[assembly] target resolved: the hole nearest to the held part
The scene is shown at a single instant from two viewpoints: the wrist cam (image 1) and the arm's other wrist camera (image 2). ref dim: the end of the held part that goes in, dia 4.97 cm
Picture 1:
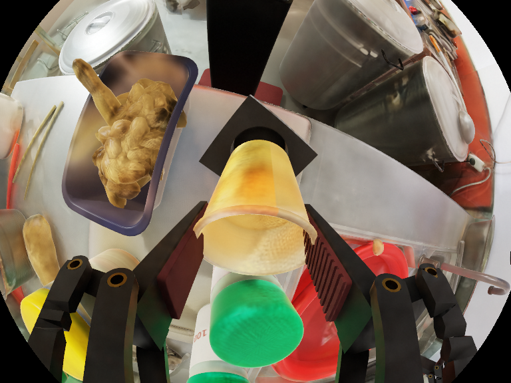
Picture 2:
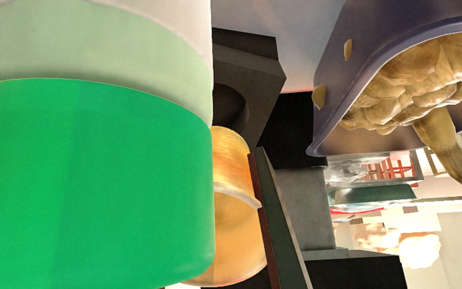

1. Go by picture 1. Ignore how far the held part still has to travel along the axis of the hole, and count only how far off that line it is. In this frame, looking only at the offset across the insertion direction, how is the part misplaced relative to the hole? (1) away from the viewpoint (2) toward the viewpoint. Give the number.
2

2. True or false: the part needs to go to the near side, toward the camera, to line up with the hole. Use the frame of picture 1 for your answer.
False

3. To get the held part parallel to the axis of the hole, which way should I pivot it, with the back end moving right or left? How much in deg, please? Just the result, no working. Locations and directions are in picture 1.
right, 1°

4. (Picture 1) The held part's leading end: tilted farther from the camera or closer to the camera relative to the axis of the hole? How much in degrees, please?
closer, 12°
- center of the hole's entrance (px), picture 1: (259, 155)
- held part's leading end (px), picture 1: (259, 166)
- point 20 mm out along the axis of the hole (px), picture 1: (258, 162)
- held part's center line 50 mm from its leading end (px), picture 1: (256, 218)
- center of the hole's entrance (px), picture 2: (212, 116)
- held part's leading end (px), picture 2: (215, 156)
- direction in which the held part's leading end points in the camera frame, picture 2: [0.01, -0.47, 0.88]
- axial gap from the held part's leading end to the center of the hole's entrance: 40.4 mm
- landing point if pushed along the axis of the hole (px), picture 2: (215, 121)
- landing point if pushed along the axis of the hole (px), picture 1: (259, 149)
